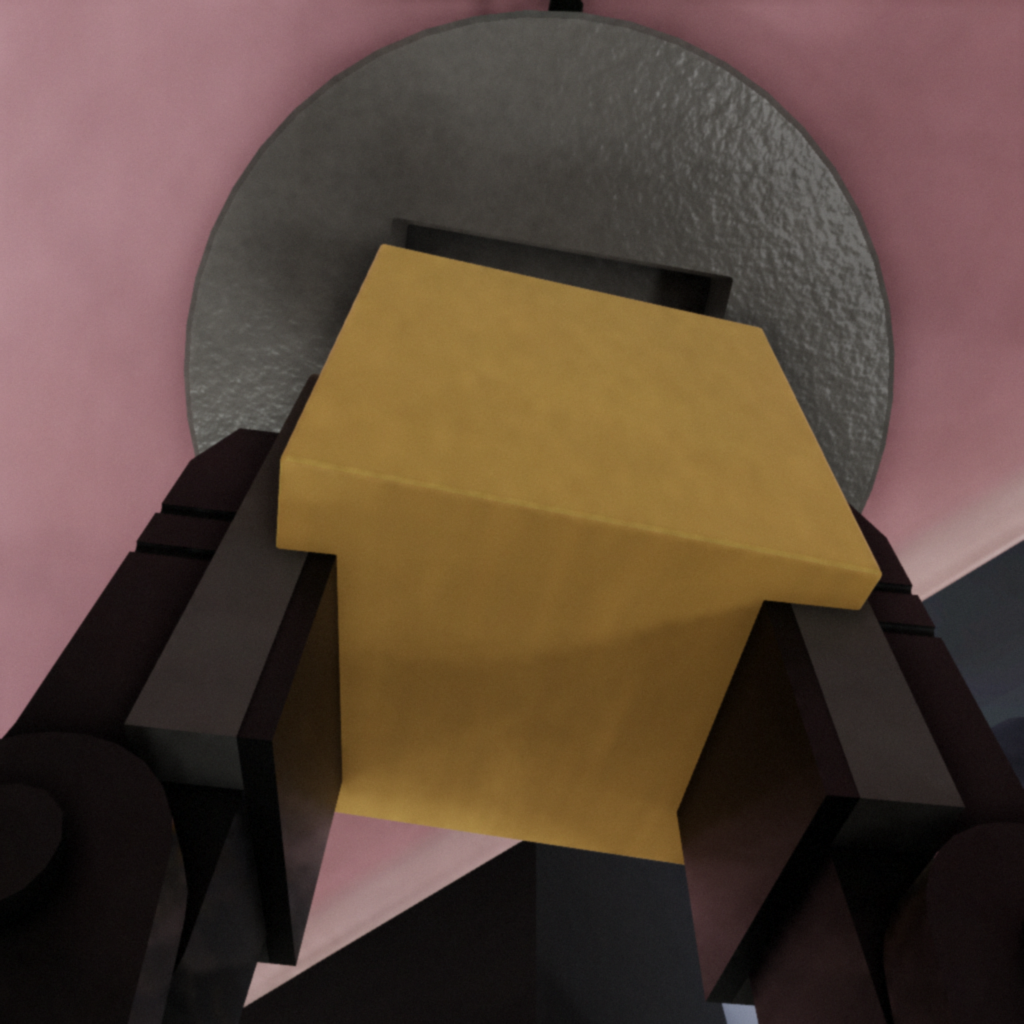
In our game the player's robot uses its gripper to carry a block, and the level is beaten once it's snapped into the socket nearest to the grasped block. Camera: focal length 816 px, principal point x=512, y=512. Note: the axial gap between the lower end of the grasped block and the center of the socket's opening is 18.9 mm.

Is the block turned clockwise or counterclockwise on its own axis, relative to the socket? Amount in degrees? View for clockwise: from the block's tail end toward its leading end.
Clockwise, 3°
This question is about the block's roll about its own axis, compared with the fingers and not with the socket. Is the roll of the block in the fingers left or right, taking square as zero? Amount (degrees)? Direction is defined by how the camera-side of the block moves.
Right, 6°
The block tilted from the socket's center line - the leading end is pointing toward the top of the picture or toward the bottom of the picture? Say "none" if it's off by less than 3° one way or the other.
Up
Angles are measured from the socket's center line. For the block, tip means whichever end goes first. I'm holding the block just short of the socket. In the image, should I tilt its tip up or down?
Down
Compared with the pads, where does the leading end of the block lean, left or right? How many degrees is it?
0°
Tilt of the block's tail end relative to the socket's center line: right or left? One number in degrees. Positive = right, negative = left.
-1
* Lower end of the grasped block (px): x=534, y=439
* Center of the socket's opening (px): x=535, y=409
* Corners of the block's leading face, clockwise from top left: x=380, y=242, x=763, y=327, x=650, y=588, x=346, y=532
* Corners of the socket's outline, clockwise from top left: x=392, y=216, x=733, y=277, x=662, y=581, x=354, y=529
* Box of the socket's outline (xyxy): [354, 216, 733, 581]
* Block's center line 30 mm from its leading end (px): x=529, y=670
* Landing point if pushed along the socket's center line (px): x=534, y=410
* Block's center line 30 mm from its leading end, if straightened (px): x=534, y=528
